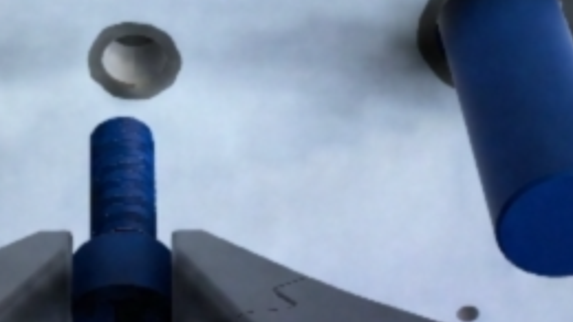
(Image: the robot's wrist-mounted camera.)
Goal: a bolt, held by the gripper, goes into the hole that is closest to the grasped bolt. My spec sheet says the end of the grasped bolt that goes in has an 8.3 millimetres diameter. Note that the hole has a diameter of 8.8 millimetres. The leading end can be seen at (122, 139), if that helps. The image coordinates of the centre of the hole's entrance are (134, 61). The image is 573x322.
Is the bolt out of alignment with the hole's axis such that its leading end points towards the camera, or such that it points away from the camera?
towards
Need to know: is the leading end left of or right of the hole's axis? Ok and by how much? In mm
left, 1.6 mm
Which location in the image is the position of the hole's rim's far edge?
(134, 87)
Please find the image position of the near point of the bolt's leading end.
(121, 116)
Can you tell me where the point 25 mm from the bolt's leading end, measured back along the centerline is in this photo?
(122, 294)
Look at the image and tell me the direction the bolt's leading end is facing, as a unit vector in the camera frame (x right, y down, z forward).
[0.01, -0.68, 0.73]
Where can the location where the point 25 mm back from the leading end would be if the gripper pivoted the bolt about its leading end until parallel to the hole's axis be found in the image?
(121, 272)
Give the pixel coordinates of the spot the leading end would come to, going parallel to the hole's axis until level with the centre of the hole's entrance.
(122, 64)
